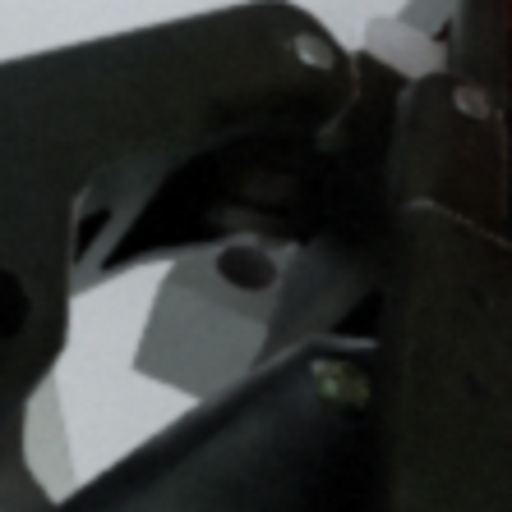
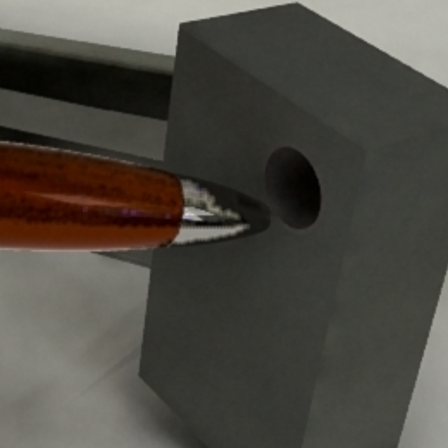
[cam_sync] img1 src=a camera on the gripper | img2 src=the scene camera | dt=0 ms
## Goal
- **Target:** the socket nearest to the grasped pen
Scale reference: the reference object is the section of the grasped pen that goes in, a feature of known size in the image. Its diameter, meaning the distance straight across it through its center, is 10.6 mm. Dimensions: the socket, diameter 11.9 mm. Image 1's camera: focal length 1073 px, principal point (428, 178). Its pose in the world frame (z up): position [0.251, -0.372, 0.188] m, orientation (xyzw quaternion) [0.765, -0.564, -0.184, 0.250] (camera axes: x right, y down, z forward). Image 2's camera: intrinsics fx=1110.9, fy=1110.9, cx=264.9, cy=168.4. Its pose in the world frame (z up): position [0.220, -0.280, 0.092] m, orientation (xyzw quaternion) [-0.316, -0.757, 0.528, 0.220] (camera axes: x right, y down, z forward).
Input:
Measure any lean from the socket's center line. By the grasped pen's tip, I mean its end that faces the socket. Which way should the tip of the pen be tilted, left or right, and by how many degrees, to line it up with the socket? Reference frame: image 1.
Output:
Right, 16 degrees
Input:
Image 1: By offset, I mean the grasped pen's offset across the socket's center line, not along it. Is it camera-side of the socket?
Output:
No.
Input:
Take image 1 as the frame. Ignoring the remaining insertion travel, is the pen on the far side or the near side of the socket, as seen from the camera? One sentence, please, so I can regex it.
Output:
It is on the far side.
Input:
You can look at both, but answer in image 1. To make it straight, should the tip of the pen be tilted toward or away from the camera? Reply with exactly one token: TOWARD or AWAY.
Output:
TOWARD
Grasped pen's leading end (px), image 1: (264, 243)
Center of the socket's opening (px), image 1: (247, 267)
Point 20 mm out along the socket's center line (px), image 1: (279, 188)
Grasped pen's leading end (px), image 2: (266, 218)
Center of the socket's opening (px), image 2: (292, 188)
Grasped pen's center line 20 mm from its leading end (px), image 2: (133, 206)
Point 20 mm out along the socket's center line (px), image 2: (175, 225)
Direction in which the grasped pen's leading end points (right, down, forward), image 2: [0.87, 0.09, 0.49]
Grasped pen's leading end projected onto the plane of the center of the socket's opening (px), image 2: (283, 212)
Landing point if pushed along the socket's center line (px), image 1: (259, 255)
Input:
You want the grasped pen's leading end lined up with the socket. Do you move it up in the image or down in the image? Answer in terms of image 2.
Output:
Up
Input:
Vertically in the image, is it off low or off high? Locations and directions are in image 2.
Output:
Low
